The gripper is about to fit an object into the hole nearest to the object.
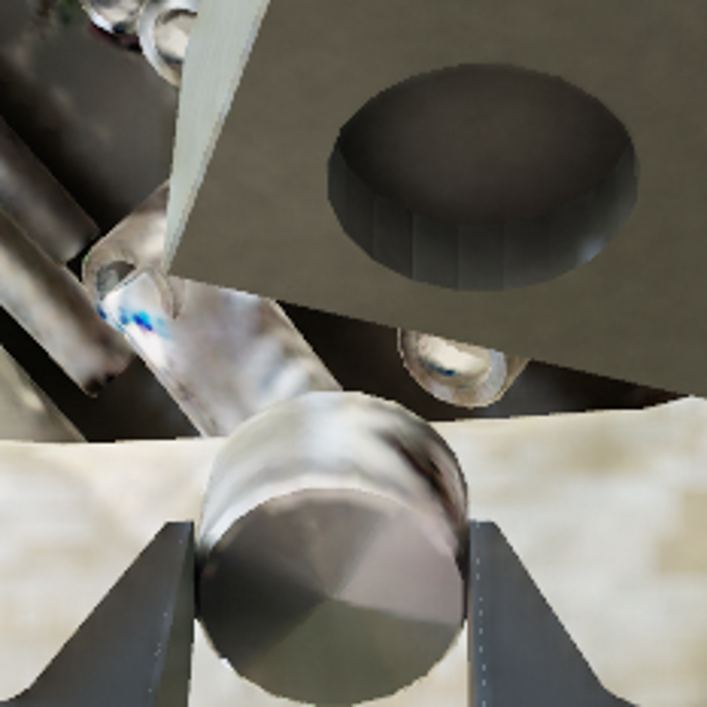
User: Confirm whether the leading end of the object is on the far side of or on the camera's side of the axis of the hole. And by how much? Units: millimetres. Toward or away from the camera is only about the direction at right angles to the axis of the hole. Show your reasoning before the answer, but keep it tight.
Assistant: Leading end at [336, 500], hole at [483, 182]
Gap along the axis ≈ 24.1 mm
Pushed straight in, it lands at [346, 253]
Its miss has a component of 73.3 px away from the camera
Scale that way ≈ 9.71 px/mm
Offset = 73.3 / 9.71 = 7.5 mm
=> 7.5 mm to the far side

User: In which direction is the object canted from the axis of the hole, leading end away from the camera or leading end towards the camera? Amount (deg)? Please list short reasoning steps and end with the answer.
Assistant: If it were straight, the object would be seen about 50° from end-on
It's seen about 32° from end-on
Its back end leans 50 - 32 = 18° towards the camera, so its leading end points away from the camera
=> 18 degrees away

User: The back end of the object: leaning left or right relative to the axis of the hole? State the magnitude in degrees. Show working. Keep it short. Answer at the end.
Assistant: Leading end at [336, 500]
10 mm back along its center line: [332, 582]
If it were straight, that would be at [331, 617]
The difference has a component of 1.2 px right
At about 15.23 px/mm, that's 1.2 / 15.23 = 0.1 mm
Its back end leans asin(0.1 / 10) = 1° that way, so its leading end points left
=> 1 degree right
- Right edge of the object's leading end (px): [469, 502]
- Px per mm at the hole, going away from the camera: 10.0
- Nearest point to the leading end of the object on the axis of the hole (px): [485, 430]
